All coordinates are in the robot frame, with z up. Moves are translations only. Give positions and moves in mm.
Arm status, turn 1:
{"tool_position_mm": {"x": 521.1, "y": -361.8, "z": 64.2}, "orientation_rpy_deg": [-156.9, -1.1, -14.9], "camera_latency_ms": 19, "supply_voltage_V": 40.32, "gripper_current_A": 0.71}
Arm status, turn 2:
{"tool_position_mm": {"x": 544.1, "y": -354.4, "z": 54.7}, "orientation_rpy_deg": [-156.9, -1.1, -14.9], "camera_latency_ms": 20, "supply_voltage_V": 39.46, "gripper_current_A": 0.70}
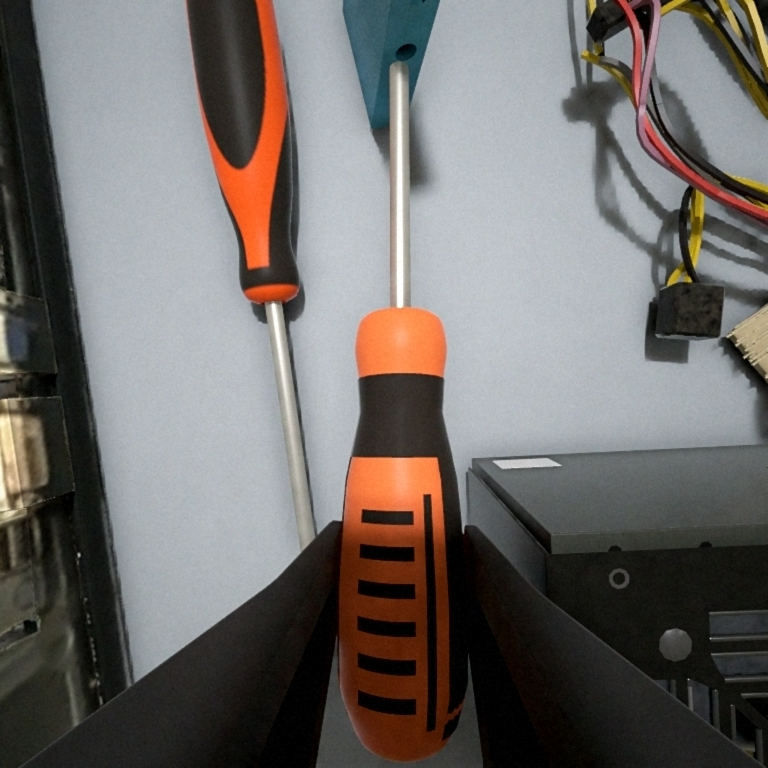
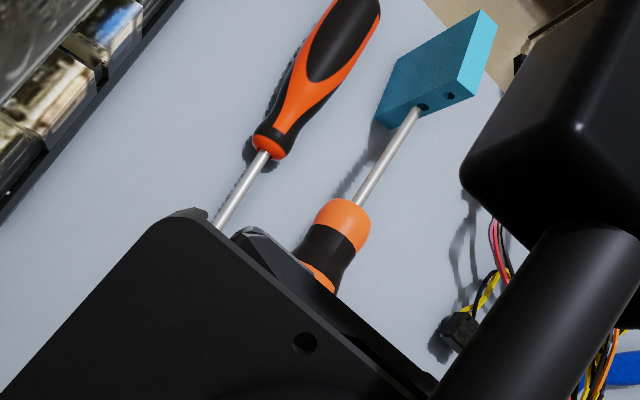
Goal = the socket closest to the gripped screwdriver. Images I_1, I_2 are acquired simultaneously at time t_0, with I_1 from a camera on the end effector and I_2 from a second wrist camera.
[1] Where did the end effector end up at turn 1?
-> {"x": 521.1, "y": -361.8, "z": 64.2}
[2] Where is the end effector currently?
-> {"x": 544.1, "y": -354.4, "z": 54.7}
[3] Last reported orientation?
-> [-156.9, -1.1, -14.9]
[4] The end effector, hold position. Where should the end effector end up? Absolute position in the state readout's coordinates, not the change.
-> {"x": 544.1, "y": -354.4, "z": 54.7}
